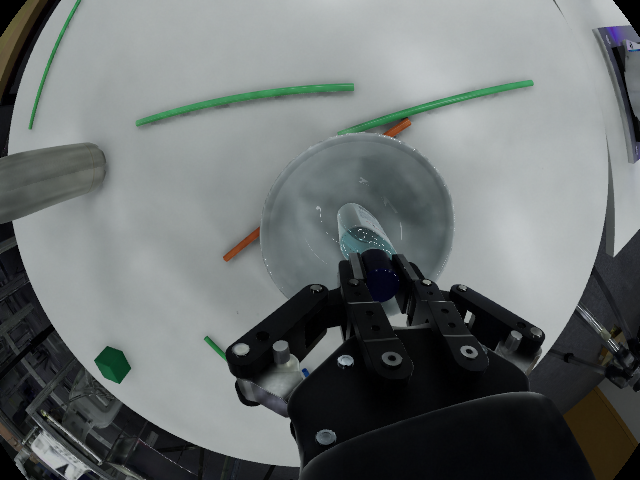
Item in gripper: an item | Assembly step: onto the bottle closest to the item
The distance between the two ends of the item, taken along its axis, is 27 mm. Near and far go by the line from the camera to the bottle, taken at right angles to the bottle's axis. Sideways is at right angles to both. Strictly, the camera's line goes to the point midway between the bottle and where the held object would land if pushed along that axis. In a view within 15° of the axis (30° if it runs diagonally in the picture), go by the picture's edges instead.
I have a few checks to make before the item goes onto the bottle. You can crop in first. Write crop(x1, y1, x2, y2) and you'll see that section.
crop(320, 210, 420, 310)
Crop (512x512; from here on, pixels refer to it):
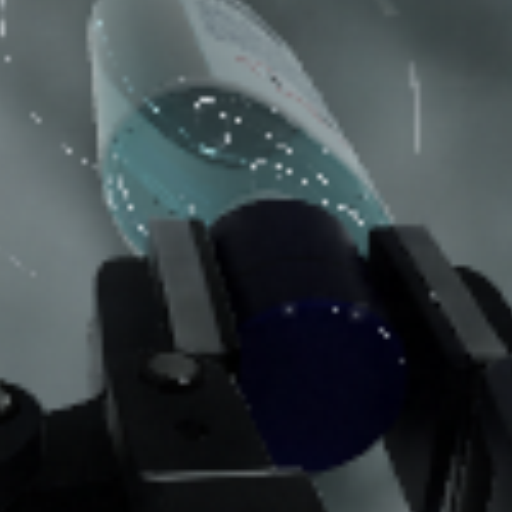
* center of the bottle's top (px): (263, 242)
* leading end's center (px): (271, 278)
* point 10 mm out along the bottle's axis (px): (274, 272)
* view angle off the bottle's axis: 25°
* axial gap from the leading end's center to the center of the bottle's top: 11.0 mm
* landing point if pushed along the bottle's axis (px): (259, 245)
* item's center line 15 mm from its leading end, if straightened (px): (289, 331)
